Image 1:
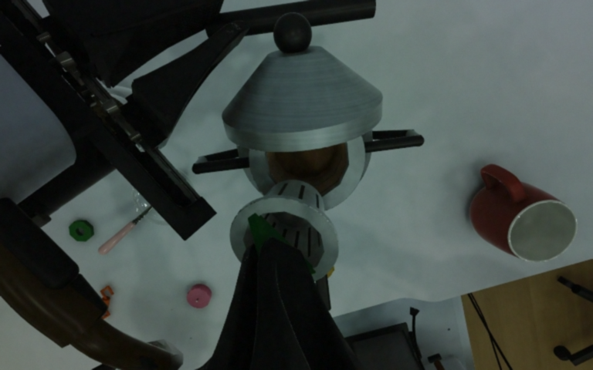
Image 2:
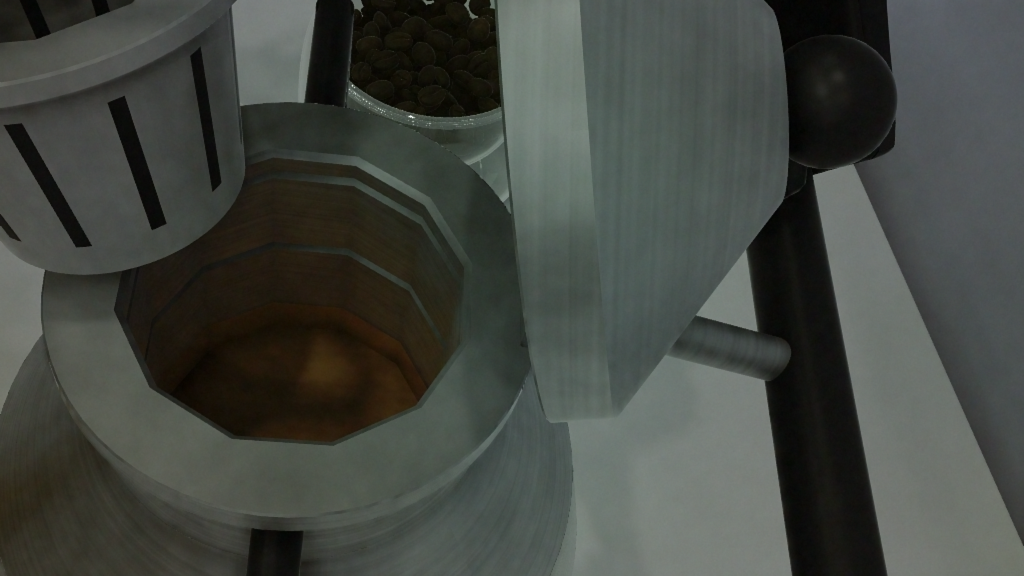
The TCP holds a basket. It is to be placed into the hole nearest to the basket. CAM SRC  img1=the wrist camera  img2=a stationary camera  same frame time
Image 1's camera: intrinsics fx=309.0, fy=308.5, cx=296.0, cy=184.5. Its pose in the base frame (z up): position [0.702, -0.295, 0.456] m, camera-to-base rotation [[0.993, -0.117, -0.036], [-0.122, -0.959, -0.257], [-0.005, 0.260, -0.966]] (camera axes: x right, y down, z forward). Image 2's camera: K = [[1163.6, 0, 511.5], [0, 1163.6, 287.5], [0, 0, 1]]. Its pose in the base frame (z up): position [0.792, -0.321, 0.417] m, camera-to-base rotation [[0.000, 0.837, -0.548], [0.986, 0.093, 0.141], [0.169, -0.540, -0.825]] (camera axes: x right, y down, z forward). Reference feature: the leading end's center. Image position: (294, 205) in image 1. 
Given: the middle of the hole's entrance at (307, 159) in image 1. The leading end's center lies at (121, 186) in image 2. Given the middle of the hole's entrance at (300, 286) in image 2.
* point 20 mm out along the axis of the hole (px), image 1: (308, 165)
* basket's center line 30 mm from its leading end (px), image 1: (285, 236)
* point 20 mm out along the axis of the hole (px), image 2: (303, 199)
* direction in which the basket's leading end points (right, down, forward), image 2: [0.05, 0.68, 0.73]
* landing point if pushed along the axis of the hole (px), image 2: (125, 207)
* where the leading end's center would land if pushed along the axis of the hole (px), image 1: (294, 202)
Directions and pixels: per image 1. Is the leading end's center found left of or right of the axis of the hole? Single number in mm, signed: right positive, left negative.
-7.2
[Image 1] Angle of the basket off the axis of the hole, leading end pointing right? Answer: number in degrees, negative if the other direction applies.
8
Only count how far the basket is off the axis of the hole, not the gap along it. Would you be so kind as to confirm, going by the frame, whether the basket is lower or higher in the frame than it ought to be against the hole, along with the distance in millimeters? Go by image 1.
Lower, 26.6 mm
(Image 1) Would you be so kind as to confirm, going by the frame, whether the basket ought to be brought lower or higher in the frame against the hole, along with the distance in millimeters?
Higher, 26.6 mm
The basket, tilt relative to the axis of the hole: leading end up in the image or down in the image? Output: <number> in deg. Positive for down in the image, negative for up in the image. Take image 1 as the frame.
-14
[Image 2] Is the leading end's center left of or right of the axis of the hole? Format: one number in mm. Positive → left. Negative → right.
23.0
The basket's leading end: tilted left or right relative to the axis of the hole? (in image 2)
right
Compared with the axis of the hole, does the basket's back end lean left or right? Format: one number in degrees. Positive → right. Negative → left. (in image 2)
-10
